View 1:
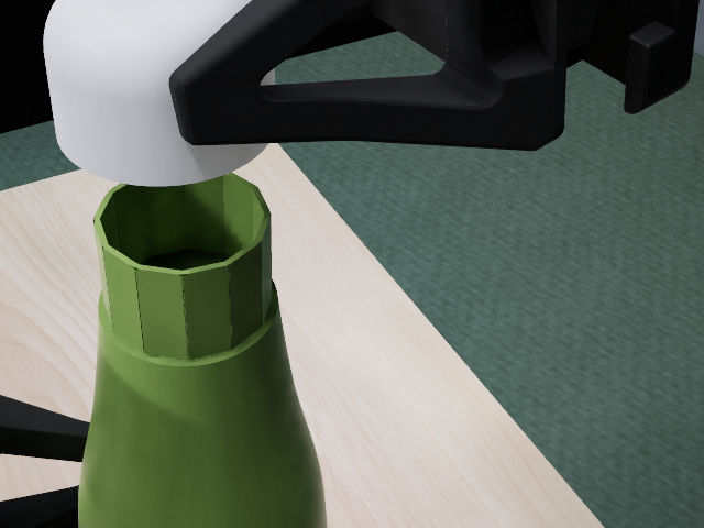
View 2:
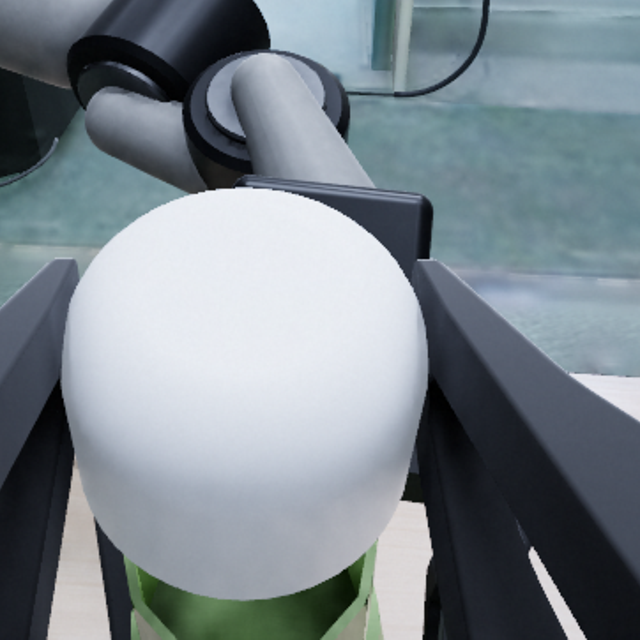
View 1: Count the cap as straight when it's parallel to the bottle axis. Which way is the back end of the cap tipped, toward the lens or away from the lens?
Away from the lens
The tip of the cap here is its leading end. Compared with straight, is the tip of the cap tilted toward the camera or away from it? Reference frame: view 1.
The tip is tilted 3° toward the camera.
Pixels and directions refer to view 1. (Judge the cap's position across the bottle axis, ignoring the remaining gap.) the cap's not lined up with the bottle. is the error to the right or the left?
to the left
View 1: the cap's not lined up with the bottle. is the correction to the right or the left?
to the right
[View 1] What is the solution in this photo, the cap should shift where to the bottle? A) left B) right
B
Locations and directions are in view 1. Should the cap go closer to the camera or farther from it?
Farther
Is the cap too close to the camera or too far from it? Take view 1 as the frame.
Too close
